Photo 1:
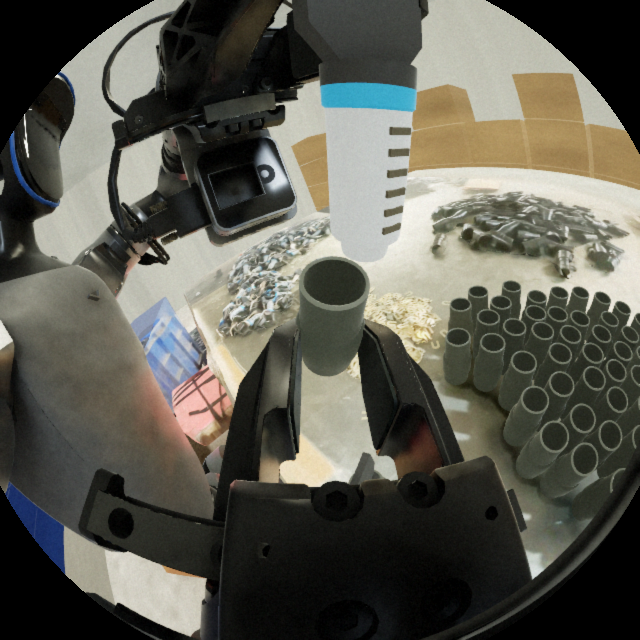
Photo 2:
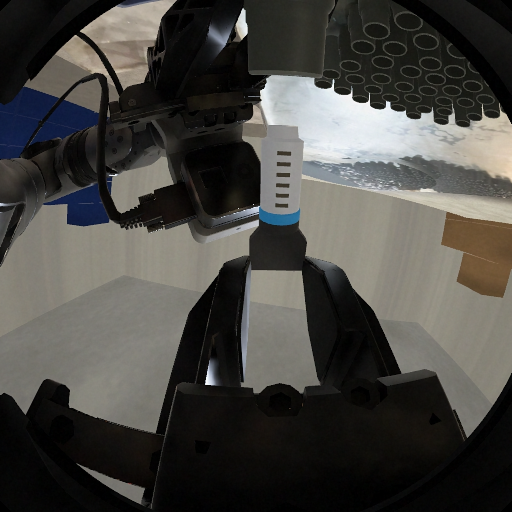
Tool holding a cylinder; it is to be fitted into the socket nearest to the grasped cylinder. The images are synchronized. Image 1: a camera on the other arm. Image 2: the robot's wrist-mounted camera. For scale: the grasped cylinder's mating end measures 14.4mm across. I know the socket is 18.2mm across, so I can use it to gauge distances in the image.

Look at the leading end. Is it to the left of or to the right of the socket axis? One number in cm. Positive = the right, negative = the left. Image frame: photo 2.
-0.02
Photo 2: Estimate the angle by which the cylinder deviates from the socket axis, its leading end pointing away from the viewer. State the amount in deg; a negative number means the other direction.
9
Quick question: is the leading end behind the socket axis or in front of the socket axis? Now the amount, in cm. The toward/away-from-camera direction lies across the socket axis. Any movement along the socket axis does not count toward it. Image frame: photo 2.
0.83 cm behind
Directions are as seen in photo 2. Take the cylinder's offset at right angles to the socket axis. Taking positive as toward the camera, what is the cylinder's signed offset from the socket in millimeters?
-8.3 mm
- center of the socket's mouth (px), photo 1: (335, 279)
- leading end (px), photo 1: (364, 249)
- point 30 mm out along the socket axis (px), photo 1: (345, 183)
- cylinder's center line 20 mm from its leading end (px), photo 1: (368, 160)
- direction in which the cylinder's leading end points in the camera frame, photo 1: [0.06, 0.65, 0.76]
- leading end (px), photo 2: (283, 125)
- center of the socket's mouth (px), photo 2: (285, 74)
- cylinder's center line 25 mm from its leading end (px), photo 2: (280, 194)
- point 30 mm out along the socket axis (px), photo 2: (281, 167)
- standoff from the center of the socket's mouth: 1.76 cm
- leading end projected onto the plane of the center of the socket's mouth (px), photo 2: (284, 75)
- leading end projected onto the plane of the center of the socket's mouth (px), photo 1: (353, 297)
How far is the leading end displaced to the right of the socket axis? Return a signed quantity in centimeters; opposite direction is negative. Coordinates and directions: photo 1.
0.60
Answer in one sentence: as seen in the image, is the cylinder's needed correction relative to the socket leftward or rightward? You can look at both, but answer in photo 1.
Its needed correction is leftward.
